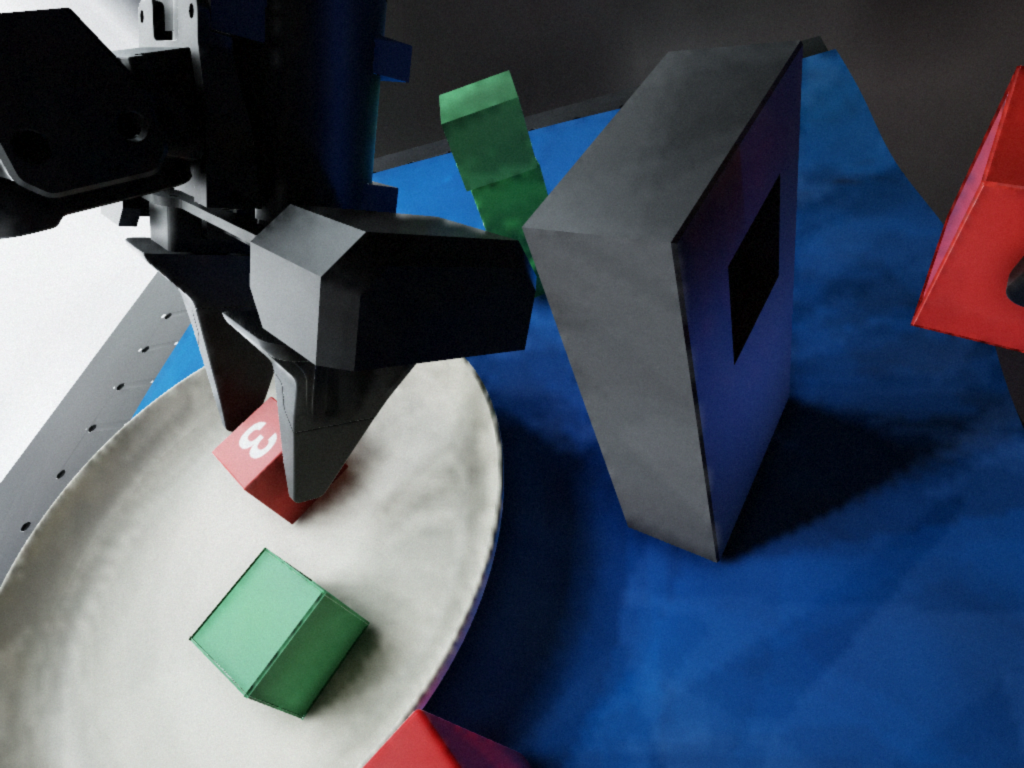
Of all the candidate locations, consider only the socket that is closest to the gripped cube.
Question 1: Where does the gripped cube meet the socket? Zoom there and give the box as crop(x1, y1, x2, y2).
crop(444, 0, 1024, 580)
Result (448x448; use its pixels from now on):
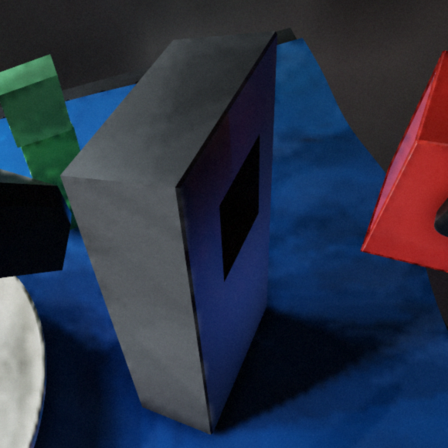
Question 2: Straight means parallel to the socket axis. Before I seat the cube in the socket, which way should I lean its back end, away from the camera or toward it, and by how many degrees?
Toward the camera, by 5 degrees.
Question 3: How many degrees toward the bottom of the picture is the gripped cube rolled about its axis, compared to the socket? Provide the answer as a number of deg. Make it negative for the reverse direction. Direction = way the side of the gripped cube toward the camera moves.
1
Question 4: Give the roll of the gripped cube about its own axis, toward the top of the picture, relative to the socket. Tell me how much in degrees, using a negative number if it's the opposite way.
-1
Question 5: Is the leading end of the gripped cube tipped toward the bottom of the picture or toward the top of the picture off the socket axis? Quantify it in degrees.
up, 7 degrees
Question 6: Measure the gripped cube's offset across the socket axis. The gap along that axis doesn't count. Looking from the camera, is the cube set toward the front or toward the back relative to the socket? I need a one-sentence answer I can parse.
It is set toward the front.
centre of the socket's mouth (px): [241, 209]
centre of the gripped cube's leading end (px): [399, 155]
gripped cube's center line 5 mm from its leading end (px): [429, 160]
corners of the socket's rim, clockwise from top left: [259, 133], [258, 213], [224, 282], [219, 205]
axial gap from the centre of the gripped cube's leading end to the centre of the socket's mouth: 32.5 mm
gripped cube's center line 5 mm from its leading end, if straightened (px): [430, 156]
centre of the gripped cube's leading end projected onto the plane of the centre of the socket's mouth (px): [236, 147]
